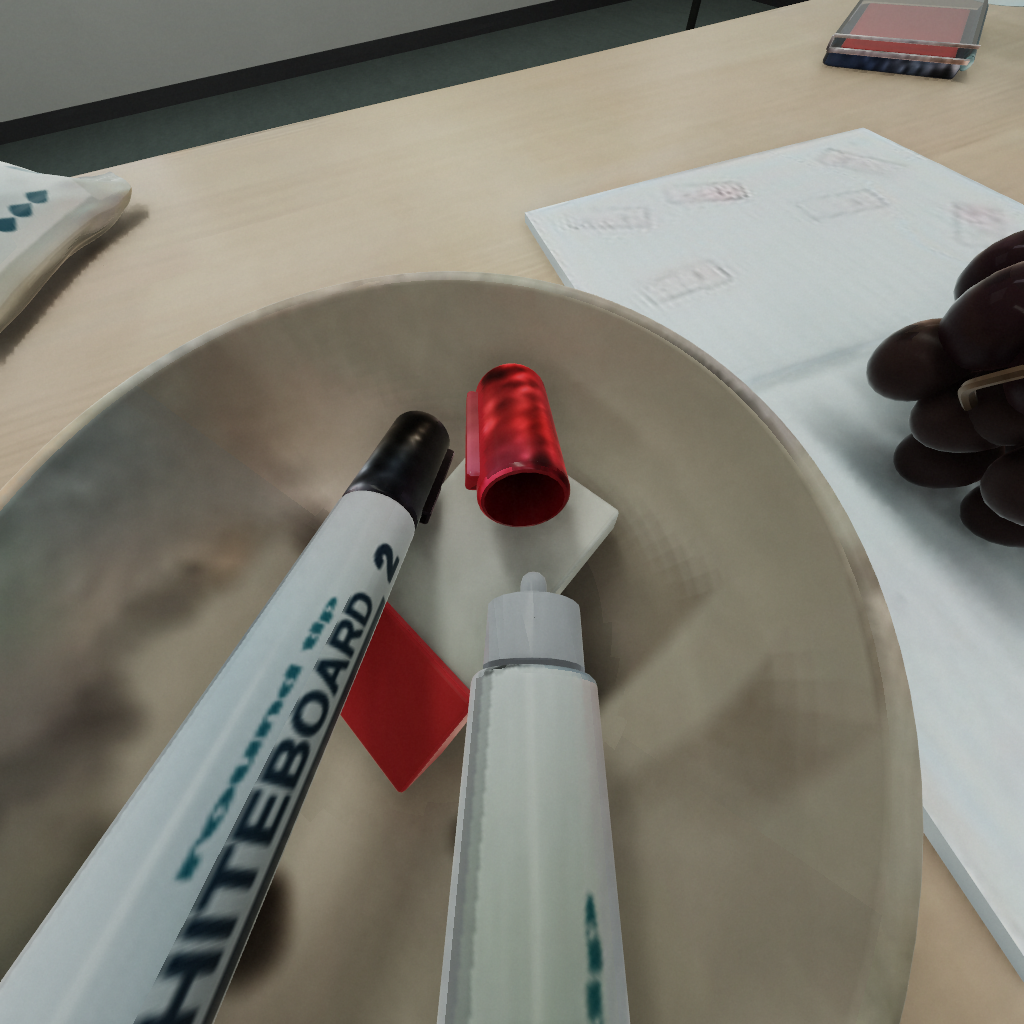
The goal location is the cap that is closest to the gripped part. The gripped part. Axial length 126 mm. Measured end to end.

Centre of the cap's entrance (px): [524, 501]
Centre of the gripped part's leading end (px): [533, 572]
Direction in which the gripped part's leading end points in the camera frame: [0.04, -0.80, 0.59]
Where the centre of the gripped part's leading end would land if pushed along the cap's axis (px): [523, 499]
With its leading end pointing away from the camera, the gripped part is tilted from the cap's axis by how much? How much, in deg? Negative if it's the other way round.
-2
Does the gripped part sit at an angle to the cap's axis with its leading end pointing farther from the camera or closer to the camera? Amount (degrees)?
2° closer
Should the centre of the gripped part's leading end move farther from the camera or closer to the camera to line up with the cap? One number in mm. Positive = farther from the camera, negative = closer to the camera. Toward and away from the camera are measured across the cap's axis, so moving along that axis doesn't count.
0.6
